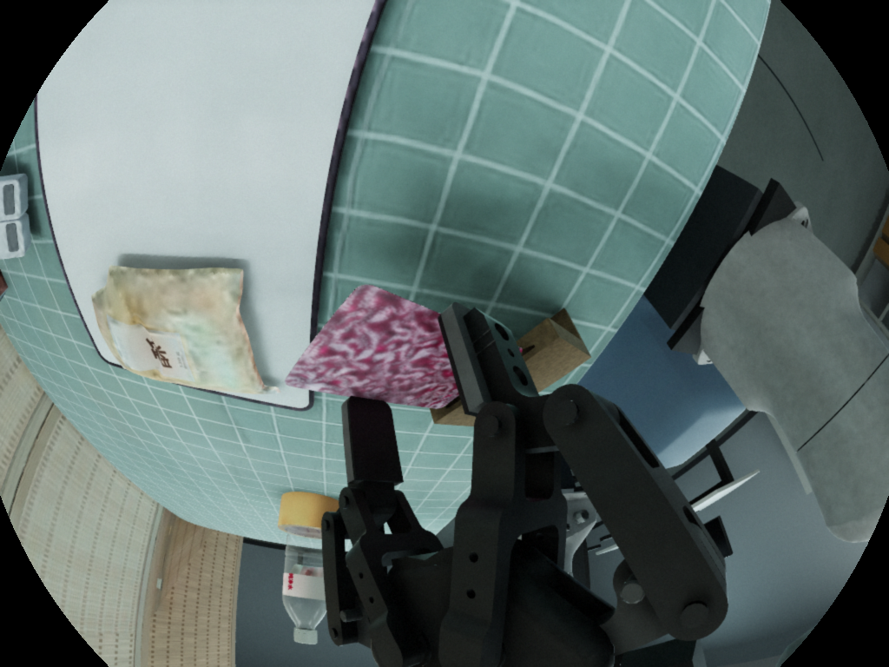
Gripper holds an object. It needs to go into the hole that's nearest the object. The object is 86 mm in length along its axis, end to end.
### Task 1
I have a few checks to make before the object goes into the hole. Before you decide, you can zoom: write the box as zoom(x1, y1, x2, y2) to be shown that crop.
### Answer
zoom(280, 190, 590, 500)
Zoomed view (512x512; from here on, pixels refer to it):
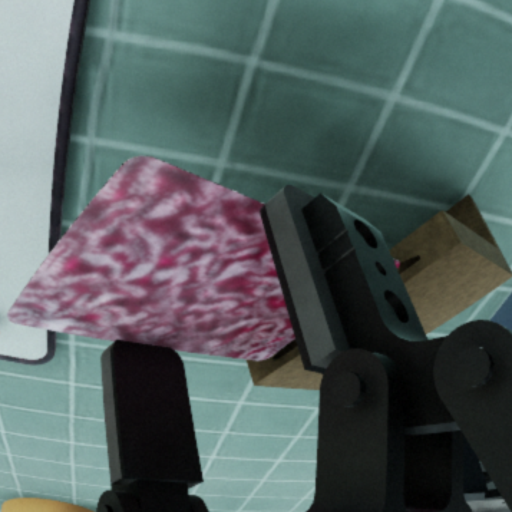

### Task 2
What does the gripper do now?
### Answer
Move the object 2.9 mm up in the image and 2.0 mm farther from the camera. Then guide it straight in.
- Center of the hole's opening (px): (338, 307)
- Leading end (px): (329, 315)
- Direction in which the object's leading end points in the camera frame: [0.67, 0.24, 0.70]
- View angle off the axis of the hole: 37°
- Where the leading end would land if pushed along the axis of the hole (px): (341, 318)
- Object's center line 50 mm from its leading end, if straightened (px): (196, 283)
